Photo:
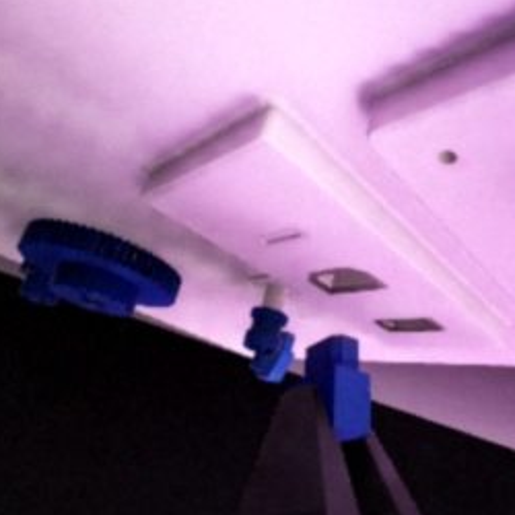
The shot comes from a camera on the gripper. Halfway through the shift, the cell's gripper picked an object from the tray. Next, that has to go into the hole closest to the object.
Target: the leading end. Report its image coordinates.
(329, 345)
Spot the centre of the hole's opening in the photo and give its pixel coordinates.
(342, 281)
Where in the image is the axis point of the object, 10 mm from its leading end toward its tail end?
(328, 378)
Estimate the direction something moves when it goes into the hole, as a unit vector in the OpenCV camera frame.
[0.23, -0.93, 0.29]
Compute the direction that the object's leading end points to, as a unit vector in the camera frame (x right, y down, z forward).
[0.04, -0.89, 0.45]
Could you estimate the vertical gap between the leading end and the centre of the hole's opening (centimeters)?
1.95
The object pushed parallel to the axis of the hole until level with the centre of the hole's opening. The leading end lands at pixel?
(343, 283)
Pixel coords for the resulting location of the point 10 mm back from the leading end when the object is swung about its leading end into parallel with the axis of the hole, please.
(321, 378)
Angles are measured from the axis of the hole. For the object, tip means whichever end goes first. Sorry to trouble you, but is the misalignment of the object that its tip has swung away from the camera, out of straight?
Yes
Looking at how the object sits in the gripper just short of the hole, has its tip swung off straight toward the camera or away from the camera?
Its tip has swung 10° away from the camera.
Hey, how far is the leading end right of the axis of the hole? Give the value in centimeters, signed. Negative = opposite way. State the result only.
0.04
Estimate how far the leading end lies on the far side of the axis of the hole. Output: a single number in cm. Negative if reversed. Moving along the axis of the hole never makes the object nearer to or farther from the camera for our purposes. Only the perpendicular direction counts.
0.18
